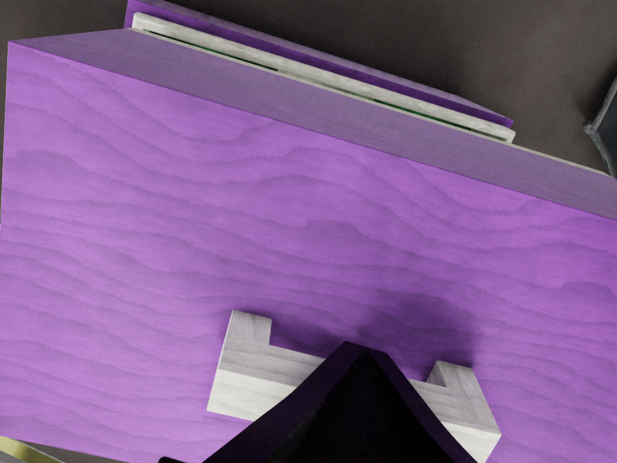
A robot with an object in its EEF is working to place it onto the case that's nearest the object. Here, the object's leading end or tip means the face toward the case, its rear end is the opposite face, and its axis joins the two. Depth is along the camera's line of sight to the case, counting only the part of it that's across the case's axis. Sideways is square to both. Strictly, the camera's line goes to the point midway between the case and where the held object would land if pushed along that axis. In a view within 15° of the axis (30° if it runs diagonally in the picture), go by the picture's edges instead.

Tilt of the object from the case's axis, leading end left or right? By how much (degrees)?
Right, 9°
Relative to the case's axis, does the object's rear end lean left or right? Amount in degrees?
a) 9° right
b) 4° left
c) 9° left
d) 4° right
c
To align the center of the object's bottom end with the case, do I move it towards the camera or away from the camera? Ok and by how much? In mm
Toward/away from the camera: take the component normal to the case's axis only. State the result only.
Towards, 7.3 mm
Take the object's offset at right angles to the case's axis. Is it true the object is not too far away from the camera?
No
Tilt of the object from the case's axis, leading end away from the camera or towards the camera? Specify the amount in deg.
Away, 7°
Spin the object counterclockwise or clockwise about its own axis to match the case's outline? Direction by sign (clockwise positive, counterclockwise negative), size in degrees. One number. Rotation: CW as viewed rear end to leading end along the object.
1
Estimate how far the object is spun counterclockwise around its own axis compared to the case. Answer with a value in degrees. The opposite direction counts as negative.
1
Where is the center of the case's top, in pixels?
(312, 193)
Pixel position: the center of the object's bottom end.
(334, 236)
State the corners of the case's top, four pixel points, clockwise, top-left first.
(134, 14), (517, 133), (431, 312), (95, 256)
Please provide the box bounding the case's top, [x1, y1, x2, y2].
[95, 14, 517, 312]
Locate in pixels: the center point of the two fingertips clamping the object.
(347, 373)
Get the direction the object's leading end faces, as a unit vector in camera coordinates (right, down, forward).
[0.00, -0.41, 0.91]
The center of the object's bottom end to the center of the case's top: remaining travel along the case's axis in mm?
29.6 mm
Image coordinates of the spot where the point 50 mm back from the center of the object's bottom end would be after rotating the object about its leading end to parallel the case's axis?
(373, 309)
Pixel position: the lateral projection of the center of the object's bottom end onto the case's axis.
(327, 221)
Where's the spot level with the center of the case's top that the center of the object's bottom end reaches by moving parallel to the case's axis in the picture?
(319, 206)
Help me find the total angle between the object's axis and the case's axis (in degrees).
11°
